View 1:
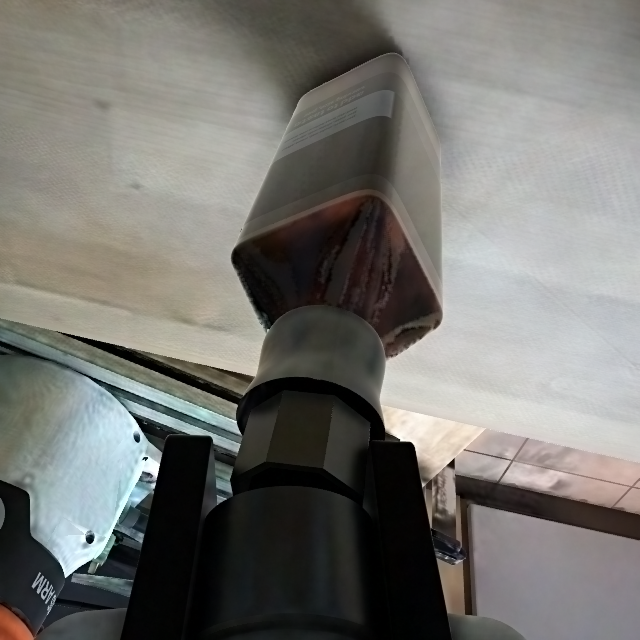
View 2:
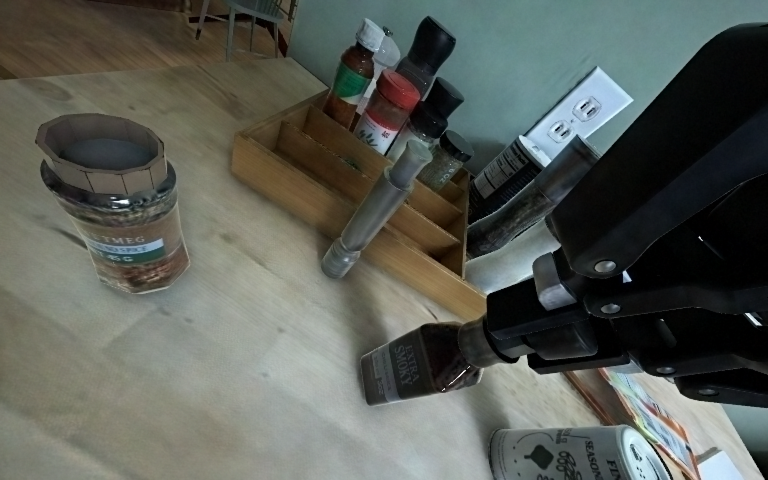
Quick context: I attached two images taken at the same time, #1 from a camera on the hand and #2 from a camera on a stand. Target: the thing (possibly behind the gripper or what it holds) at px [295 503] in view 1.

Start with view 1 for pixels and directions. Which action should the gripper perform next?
Tilt the held part's rear end 10° to the left, pivoting on its leading end. Shift the held part 2.3 mm toward the viewer. Then guide it straight on.
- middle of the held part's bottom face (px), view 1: (289, 534)
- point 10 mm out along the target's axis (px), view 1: (283, 564)
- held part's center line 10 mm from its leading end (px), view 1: (287, 599)
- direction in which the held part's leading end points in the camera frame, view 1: [-0.02, -0.66, 0.75]
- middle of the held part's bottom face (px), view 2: (534, 328)
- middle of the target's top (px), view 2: (526, 327)
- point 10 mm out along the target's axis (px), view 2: (546, 320)
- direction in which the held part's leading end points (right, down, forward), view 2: [-0.62, 0.45, 0.64]
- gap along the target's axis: 4.1 mm
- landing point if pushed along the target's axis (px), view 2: (527, 330)
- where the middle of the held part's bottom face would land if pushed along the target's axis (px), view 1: (294, 510)

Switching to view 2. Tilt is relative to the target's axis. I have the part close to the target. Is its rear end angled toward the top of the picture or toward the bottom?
Bottom

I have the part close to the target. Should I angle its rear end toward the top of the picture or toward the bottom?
Top
